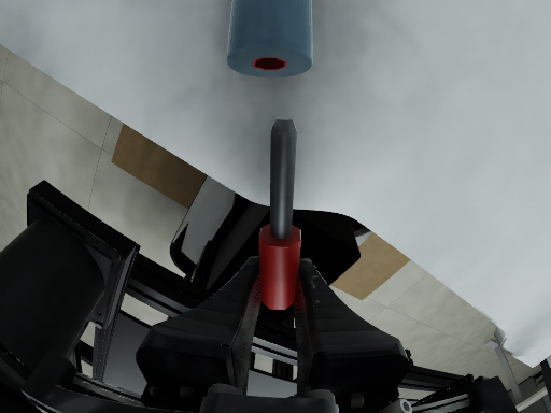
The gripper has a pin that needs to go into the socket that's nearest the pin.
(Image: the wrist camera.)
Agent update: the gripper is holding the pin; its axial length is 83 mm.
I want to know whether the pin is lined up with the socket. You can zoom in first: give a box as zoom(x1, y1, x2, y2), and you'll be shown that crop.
zoom(200, 20, 410, 230)
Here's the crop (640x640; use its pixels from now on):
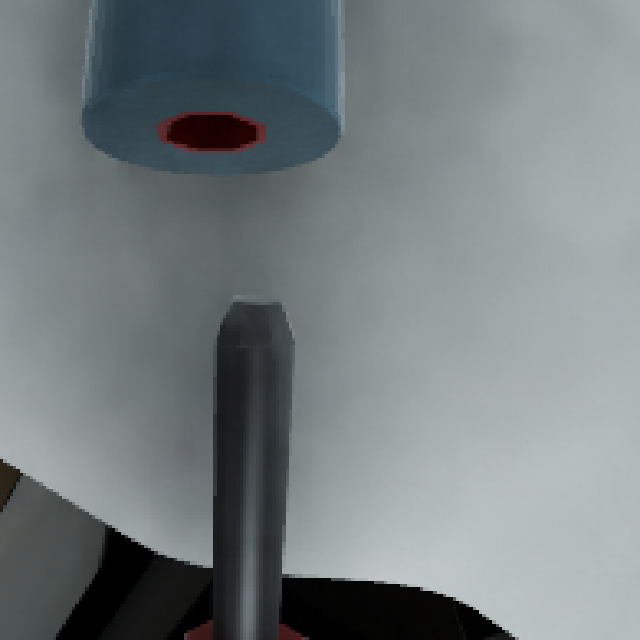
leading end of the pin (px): (256, 299)
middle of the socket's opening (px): (211, 133)
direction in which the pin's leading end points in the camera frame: [0.02, -0.85, -0.53]
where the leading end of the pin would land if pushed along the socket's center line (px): (260, 156)
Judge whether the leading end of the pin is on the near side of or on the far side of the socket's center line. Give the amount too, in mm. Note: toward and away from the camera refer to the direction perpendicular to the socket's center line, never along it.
far side, 6.0 mm
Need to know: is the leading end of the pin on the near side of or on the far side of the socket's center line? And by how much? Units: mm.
far side, 6.0 mm
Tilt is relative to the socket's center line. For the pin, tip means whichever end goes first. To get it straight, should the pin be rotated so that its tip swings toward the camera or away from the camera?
Away from the camera
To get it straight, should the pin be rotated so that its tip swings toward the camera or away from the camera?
Away from the camera
